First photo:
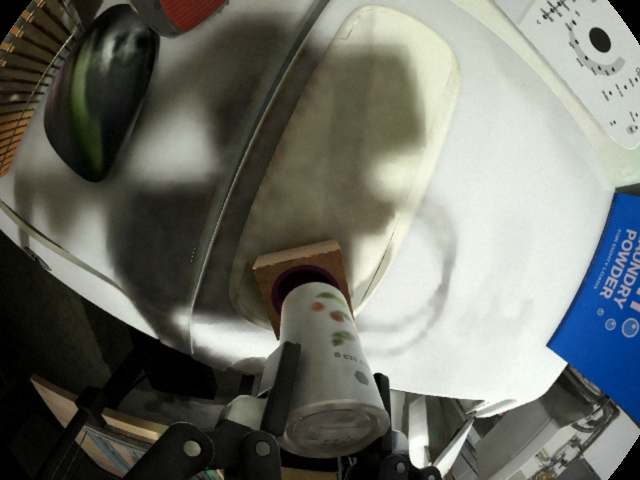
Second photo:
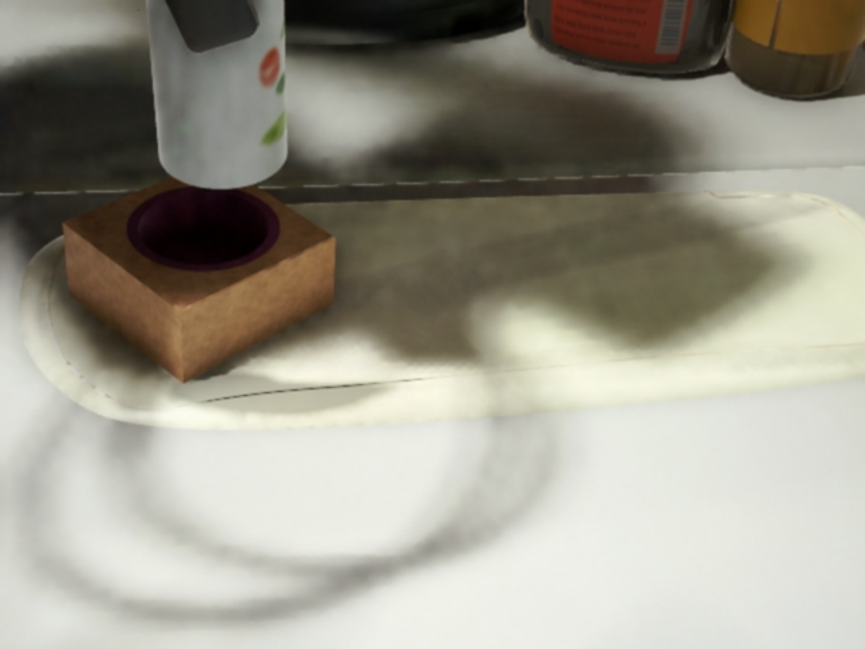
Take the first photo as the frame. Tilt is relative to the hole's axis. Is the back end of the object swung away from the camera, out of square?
Yes
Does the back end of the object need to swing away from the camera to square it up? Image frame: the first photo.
No
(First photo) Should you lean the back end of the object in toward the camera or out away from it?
toward
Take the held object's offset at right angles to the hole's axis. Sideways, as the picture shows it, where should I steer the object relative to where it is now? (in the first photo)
Further left
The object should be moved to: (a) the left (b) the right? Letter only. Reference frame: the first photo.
a
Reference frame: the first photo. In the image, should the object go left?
Yes
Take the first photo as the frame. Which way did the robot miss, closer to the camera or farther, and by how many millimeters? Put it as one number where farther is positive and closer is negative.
-4.9 mm
